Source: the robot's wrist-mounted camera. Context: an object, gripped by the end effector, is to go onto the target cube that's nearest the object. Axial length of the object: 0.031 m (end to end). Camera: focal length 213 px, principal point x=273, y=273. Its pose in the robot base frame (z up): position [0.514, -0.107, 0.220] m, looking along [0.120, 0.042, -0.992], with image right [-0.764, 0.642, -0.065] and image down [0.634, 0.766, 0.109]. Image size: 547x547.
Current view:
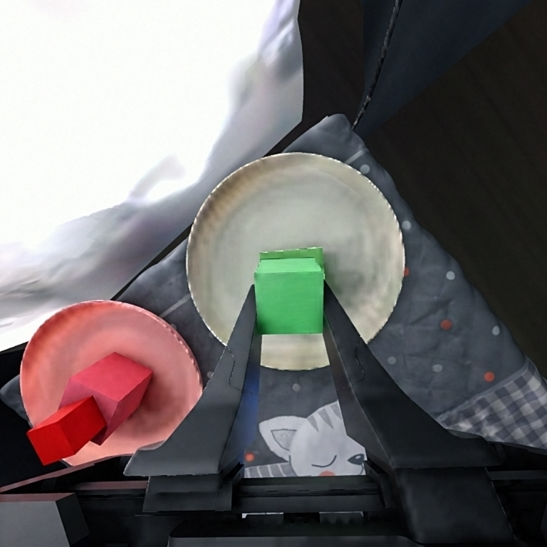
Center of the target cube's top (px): x=293, y=281
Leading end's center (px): x=287, y=283
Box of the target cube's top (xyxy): [259, 247, 326, 314]
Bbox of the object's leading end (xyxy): [260, 256, 314, 307]
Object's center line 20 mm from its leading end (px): x=288, y=295
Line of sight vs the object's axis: 19°
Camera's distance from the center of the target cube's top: 16.9 cm
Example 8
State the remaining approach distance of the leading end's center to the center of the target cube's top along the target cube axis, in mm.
Can't tell exactly when looking along the axis: about 37 to 54 mm. A look from the side would settle it.
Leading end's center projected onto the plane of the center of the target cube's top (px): x=287, y=275
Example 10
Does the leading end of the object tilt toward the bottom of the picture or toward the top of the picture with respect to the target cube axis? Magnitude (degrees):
10° up
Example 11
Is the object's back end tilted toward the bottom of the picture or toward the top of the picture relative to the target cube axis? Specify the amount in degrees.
10° down
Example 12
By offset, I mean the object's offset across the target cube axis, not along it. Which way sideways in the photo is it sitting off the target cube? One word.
left
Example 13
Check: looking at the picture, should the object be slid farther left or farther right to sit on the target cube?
Farther right
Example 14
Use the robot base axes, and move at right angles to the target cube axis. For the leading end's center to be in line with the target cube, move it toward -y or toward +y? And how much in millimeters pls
7 mm +y
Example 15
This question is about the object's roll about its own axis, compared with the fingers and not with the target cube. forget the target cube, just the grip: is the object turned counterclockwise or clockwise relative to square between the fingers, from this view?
clockwise
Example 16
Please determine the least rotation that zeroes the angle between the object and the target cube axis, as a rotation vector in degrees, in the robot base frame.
[9, -5, 0]
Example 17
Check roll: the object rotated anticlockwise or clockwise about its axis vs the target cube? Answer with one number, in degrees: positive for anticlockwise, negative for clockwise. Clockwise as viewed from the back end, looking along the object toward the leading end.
-3
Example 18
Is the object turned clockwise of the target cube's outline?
Yes.
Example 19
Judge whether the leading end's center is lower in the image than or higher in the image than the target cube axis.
Higher
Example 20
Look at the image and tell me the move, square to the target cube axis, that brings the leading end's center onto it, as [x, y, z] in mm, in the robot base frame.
[0.0, 6.7, 0.0]
